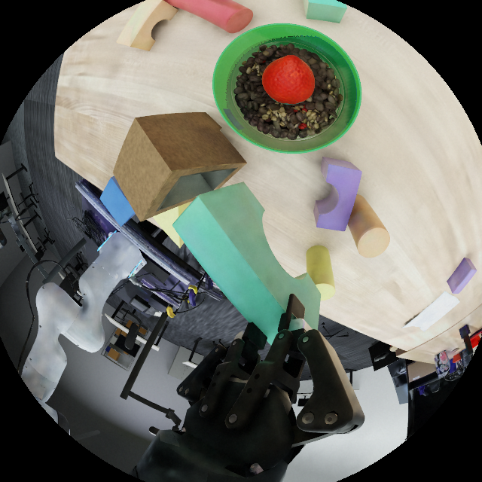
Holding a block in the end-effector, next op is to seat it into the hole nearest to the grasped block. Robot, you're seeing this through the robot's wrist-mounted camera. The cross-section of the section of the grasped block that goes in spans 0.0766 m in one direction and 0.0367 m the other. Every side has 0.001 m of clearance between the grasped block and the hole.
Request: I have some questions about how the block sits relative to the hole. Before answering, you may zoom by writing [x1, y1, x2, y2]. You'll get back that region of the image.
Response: [90, 110, 330, 350]
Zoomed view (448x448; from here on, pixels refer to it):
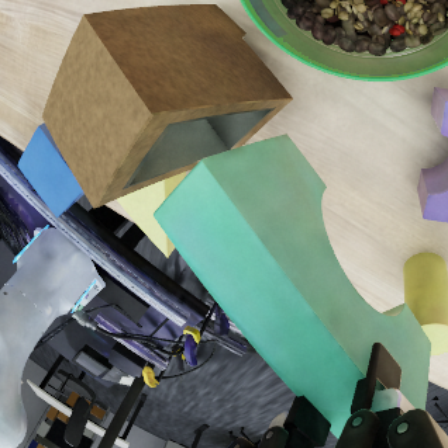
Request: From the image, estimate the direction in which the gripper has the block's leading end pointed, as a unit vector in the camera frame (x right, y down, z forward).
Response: [-0.60, -0.80, -0.10]
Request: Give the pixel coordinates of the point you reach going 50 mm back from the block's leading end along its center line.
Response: (292, 252)
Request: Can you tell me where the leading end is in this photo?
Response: (227, 166)
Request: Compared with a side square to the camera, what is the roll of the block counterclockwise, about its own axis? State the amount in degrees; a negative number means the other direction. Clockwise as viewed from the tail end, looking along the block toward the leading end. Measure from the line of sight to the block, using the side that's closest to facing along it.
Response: +33
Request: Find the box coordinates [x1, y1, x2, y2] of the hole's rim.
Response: [129, 109, 272, 185]
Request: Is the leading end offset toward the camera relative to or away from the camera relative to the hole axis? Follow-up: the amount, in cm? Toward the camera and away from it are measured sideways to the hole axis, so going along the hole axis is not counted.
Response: Unclear from this view: somewhere between 0.80 cm toward and 0.30 cm away. I'd look again from closer, or from another side.
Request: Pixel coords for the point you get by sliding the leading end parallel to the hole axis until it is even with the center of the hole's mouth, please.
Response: (206, 139)
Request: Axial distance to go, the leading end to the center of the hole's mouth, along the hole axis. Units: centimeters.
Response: 1.64 cm
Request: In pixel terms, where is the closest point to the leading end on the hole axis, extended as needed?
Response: (227, 167)
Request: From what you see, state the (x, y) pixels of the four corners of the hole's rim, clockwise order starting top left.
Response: (172, 125), (272, 109), (229, 150), (129, 185)
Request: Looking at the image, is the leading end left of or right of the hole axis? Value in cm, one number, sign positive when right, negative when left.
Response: -0.01
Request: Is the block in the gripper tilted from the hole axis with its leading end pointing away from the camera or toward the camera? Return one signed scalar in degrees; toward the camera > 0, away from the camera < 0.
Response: +1
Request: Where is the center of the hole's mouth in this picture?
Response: (208, 140)
